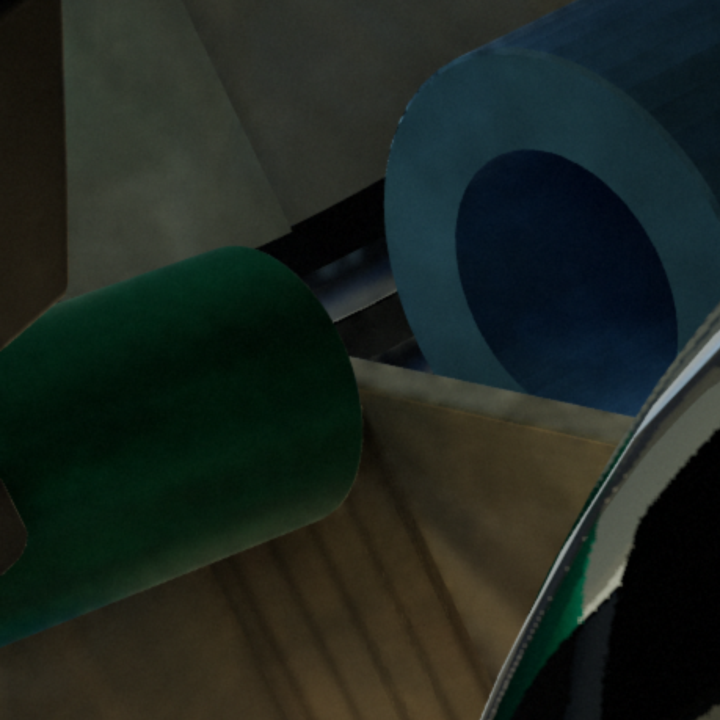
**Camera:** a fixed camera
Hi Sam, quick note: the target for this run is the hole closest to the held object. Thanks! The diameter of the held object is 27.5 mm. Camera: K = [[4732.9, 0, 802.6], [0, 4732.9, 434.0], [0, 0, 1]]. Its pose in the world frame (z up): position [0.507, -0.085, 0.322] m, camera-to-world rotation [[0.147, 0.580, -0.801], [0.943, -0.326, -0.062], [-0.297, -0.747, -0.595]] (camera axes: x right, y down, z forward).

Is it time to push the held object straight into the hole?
No. Tilt the held object's back end 6° toward the bottom of the picture, pivoting on its leading end. Shift the held object 5.5 mm toward the bottom of the picture and 1.6 mm nearer to the camera. Then slide it straight in.
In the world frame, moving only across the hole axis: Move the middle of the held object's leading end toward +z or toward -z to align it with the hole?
-z
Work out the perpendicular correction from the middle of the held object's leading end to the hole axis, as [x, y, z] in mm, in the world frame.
[3.8, 2.1, -3.8]
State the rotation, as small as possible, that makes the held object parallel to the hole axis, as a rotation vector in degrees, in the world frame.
[2, 4, 4]
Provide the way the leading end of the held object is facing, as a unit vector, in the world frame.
[-0.59, 0.71, -0.38]
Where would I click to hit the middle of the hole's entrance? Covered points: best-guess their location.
(564, 289)
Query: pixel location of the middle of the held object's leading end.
(271, 383)
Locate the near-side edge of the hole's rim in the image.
(652, 242)
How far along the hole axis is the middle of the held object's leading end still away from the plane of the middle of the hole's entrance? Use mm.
36.3 mm
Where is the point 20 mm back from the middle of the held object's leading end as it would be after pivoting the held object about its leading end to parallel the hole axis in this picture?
(117, 465)
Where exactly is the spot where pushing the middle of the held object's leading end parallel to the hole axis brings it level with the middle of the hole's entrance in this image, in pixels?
(528, 245)
